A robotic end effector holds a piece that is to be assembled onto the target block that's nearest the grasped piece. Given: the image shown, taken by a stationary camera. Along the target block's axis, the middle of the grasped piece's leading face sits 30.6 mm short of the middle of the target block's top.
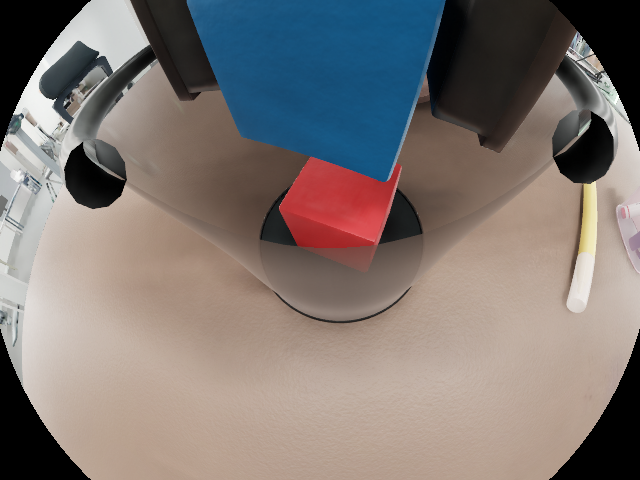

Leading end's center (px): (337, 110)
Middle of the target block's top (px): (343, 183)
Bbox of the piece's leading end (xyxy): [239, 69, 418, 187]
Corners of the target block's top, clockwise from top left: (319, 141), (403, 163), (375, 243), (276, 208)
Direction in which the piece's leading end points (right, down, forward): [0.04, 0.34, 0.94]
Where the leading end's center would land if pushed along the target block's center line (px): (342, 184)
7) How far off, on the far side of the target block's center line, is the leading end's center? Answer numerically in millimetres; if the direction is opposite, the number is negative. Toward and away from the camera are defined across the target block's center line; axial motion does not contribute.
-0.6
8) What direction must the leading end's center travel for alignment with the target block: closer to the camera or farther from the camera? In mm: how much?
Farther, 0.6 mm
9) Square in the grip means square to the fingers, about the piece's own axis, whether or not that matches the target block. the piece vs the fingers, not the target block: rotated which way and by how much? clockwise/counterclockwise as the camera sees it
clockwise, 9.9°
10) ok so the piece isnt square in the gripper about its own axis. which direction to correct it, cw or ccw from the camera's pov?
ccw
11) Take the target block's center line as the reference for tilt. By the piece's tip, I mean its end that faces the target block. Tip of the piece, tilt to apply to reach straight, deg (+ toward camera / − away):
4.2°
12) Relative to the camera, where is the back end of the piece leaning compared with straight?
Toward the camera
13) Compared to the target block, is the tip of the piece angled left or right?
Left.
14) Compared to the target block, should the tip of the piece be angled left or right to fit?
Right.
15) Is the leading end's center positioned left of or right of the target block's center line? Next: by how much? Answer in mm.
Left, 0.4 mm
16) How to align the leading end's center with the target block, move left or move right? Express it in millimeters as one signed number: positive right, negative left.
0.4
